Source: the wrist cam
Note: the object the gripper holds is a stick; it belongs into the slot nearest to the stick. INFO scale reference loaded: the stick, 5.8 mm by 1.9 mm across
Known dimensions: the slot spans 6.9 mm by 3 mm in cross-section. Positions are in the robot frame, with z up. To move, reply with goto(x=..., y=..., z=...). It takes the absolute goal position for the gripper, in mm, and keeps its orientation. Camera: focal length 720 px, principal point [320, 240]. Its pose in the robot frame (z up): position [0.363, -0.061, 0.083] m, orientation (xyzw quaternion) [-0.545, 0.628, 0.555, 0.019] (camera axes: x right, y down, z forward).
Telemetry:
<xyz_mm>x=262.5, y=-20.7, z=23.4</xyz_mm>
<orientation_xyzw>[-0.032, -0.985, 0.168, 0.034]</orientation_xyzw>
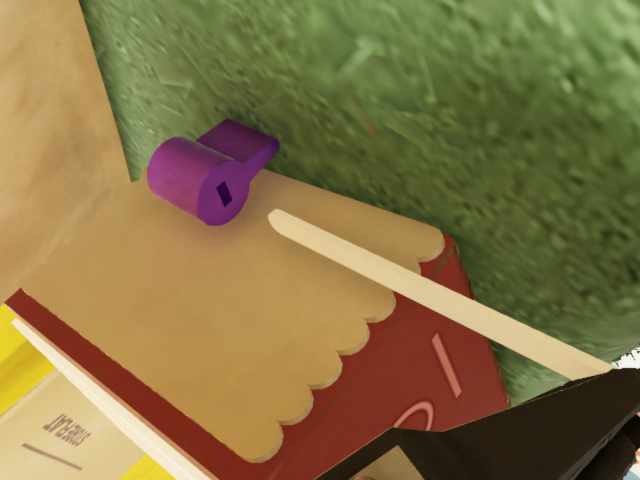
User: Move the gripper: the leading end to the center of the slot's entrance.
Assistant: goto(x=264.1, y=-1.2, z=21.8)
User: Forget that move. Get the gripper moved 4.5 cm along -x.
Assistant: goto(x=217.5, y=-20.7, z=23.4)
